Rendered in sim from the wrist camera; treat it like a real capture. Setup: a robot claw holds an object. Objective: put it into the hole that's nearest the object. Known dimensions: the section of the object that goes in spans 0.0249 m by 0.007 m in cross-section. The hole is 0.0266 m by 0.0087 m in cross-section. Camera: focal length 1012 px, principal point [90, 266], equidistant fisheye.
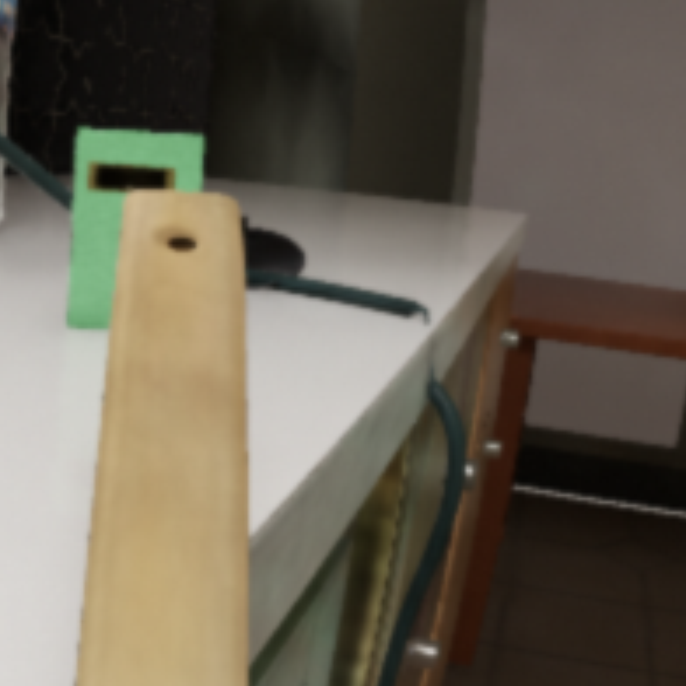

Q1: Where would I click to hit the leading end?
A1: [181, 202]
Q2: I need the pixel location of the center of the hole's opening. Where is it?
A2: [131, 178]
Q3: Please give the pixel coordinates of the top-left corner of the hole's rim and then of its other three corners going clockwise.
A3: [96, 164], [168, 168], [166, 192], [95, 188]
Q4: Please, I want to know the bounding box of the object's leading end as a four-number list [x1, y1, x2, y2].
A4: [132, 187, 229, 217]
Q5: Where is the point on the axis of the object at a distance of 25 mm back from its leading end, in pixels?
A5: [179, 264]
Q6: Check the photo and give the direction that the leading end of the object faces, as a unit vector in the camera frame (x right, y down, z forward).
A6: [0.09, -0.55, 0.83]
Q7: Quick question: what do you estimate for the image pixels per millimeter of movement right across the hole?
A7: 2.7
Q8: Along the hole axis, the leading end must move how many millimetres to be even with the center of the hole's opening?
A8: Can't tell exactly from nearly end-on: about 145 to 184 mm. A look from the side would settle it.
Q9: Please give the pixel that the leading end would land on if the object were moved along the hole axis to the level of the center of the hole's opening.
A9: [132, 168]
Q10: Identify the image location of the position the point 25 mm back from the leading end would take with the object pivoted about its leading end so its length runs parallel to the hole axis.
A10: [196, 212]
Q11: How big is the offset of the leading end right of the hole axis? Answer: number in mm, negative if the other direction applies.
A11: 0.2
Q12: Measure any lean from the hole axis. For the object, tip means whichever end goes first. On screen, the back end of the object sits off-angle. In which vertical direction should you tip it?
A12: Up
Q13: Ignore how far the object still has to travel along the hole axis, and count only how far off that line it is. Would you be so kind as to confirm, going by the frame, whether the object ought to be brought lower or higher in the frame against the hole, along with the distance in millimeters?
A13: Lower, 3.6 mm
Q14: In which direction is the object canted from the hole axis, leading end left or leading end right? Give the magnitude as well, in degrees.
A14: right, 7°
